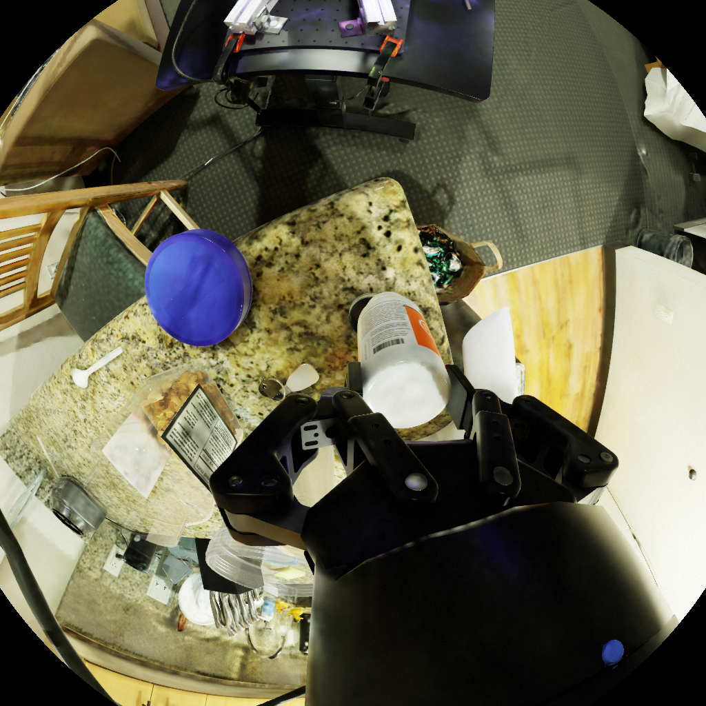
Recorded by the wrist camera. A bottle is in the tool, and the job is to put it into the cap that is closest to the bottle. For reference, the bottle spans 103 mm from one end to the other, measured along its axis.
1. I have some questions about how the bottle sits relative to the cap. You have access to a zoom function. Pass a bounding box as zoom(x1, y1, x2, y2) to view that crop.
zoom(330, 220, 530, 420)
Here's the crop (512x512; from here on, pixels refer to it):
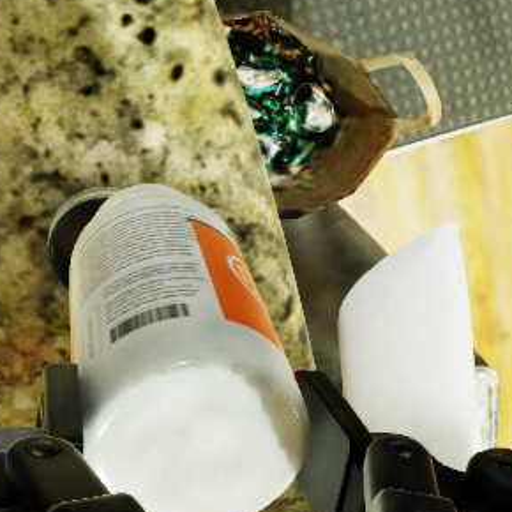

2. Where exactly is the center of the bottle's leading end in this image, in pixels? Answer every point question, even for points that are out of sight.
[147, 236]

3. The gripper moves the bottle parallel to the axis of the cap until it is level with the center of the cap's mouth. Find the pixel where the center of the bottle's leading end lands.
[143, 220]

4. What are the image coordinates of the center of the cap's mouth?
[105, 252]

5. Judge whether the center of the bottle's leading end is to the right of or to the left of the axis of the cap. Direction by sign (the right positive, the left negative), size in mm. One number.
15

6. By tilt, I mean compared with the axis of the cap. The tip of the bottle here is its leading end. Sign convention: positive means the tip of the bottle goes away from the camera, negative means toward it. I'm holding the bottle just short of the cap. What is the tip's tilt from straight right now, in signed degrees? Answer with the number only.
-5

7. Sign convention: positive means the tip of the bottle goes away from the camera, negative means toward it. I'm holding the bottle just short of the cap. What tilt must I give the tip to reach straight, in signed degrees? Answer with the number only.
5

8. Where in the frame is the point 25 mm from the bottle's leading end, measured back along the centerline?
[156, 274]

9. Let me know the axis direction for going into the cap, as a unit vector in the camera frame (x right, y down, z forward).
[0.02, -0.48, 0.88]

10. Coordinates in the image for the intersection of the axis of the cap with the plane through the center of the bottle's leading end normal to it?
[107, 270]

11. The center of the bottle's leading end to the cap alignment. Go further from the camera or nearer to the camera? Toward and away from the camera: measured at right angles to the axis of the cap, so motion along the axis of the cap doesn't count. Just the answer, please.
Further

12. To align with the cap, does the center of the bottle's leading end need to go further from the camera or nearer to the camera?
Further
